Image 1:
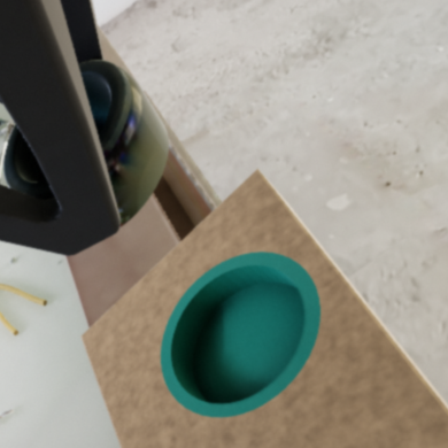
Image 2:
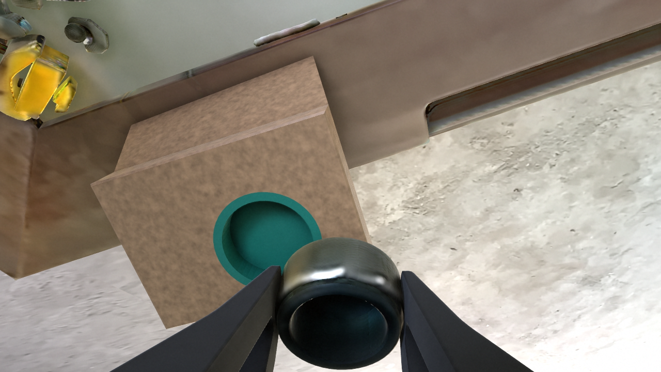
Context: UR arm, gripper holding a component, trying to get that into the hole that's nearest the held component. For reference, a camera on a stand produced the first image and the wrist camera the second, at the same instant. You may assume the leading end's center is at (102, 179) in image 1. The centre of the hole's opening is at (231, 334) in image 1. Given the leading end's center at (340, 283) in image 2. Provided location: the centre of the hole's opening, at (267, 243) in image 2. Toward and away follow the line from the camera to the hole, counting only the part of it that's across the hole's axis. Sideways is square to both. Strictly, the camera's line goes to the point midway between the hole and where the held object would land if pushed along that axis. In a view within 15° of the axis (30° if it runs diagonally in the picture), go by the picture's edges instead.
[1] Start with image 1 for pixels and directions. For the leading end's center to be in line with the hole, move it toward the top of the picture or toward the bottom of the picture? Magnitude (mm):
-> down, 10.9 mm
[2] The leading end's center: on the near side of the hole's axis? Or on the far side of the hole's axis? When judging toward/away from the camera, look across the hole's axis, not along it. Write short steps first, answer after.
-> Image 1: leading end at (102, 179), hole at (231, 334)
Image 2: leading end at (340, 283), hole at (267, 243)
Let g be the gap along the axis, d the offset away from image 1's camera, and s the offset downward in image 1
s ≈ -10.9 mm
In image 1 it looks 46.5 mm out along the axis: 0.61 g + 0.79 d + 0.05 s = 46.5
In image 2 it looks 2.0 mm out along the axis: 0.49 g - 0.74 d - 0.45 s = 2.0
Solving: g = 38.8 mm, d = 29.6 mm
Final answer: far side
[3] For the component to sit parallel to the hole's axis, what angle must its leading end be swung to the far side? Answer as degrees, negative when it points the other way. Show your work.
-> Leading end at (102, 179)
10 mm back along its center line: (79, 151)
If it were straight, that would be at (72, 156)
The difference has a component of 2.4 px to the near side
At about 2.27 px/mm, that's 2.4 / 2.27 = 1.1 mm
Its tail end leans asin(1.1 / 10) = 6° that way, so its leading end points to the far side
Final answer: -6
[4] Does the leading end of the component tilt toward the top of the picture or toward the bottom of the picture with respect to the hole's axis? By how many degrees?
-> down, 9 degrees
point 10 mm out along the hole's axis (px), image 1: (210, 320)
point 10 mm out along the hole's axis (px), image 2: (262, 256)
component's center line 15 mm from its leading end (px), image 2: (338, 322)
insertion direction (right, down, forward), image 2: [0.06, -0.32, 0.94]
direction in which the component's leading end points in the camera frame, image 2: [0.06, -0.49, 0.87]
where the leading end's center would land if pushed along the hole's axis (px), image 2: (344, 228)
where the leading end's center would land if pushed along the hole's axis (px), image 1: (192, 251)
